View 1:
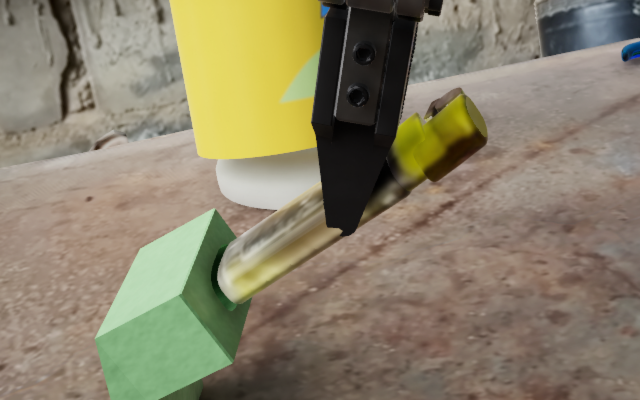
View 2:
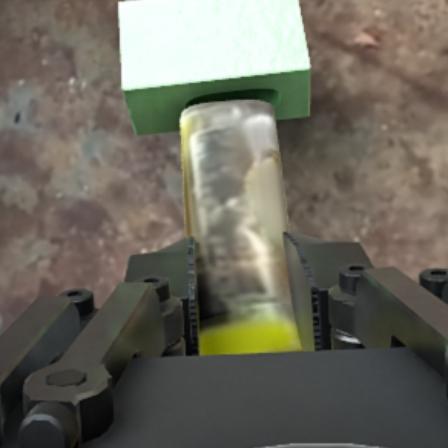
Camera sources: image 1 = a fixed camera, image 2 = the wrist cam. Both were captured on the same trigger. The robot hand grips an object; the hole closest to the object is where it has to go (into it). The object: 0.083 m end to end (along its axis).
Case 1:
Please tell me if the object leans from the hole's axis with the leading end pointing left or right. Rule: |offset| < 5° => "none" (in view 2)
none
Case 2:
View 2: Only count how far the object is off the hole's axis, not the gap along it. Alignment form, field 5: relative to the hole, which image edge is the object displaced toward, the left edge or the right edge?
Left edge
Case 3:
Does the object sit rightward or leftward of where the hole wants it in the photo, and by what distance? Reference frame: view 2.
Leftward, 2.0 mm
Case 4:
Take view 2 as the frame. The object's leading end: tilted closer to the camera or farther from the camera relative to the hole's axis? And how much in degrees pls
7° farther
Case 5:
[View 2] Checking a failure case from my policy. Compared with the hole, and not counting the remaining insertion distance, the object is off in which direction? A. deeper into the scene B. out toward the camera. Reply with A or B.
B
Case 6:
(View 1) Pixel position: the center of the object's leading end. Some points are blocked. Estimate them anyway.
(232, 274)
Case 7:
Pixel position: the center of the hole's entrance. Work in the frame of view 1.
(228, 276)
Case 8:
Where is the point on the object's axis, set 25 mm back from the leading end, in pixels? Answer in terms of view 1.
(301, 227)
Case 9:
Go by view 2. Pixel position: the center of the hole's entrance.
(232, 104)
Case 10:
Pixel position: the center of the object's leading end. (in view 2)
(225, 112)
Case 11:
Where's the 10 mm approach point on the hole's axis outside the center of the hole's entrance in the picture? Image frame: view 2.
(236, 137)
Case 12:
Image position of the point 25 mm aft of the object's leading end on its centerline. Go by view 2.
(234, 193)
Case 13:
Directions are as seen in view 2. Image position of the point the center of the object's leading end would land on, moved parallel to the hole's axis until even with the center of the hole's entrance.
(224, 103)
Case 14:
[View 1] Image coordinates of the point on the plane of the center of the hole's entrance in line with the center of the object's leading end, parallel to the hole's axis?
(225, 278)
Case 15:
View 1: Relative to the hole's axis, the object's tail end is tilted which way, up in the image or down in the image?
Up
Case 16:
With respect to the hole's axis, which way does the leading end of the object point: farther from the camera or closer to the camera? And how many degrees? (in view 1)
3° farther
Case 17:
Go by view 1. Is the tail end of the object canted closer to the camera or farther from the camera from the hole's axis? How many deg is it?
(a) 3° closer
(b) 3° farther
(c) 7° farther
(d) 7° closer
a
